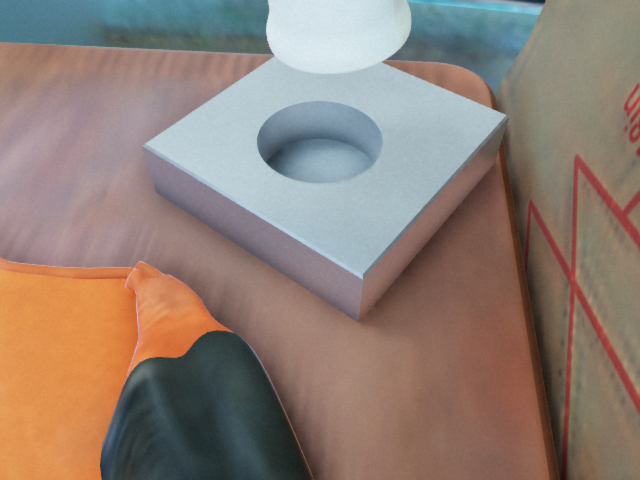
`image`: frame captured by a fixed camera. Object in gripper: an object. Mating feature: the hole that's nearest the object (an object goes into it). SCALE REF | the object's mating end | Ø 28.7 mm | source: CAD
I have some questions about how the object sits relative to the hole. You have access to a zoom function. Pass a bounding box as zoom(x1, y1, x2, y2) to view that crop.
zoom(220, 0, 520, 300)
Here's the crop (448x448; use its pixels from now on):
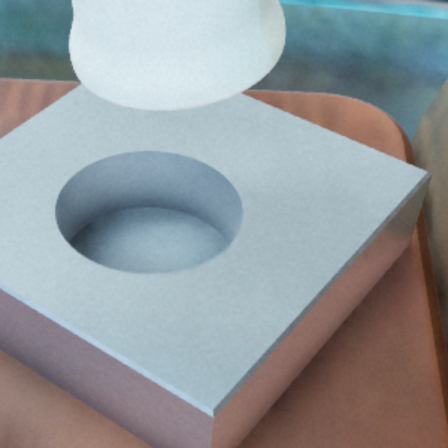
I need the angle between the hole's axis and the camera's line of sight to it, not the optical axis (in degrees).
50°
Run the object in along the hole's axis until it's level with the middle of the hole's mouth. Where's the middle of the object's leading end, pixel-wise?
[172, 206]
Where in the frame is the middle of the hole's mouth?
[149, 208]
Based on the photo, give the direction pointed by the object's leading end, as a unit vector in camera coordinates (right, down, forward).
[0.12, 0.62, 0.78]
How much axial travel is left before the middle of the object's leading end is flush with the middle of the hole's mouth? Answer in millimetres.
27 mm
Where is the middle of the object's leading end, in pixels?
[177, 49]
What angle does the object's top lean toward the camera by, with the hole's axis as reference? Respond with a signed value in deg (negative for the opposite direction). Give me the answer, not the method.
2
